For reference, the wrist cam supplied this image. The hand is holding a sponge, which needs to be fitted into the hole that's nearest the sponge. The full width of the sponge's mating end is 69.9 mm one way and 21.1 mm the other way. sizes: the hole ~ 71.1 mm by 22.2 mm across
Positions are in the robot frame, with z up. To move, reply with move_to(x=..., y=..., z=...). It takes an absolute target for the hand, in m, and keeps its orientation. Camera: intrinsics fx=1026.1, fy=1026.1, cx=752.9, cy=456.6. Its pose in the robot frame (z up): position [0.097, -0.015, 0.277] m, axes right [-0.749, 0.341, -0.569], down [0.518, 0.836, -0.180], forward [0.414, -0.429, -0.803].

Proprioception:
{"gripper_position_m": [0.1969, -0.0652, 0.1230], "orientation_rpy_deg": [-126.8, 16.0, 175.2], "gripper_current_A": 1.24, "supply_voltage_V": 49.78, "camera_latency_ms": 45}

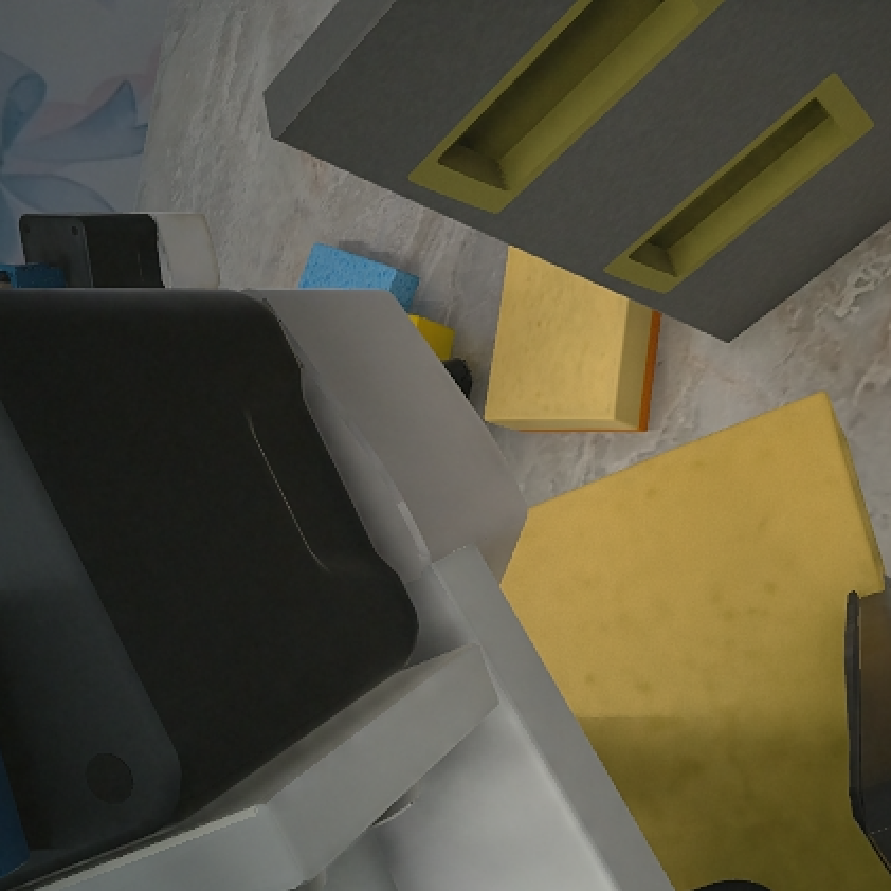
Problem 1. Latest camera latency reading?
45 ms

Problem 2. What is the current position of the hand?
[0.1969, -0.0652, 0.1230]

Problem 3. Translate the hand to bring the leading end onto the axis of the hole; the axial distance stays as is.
move_to(x=0.1894, y=-0.0651, z=0.1211)
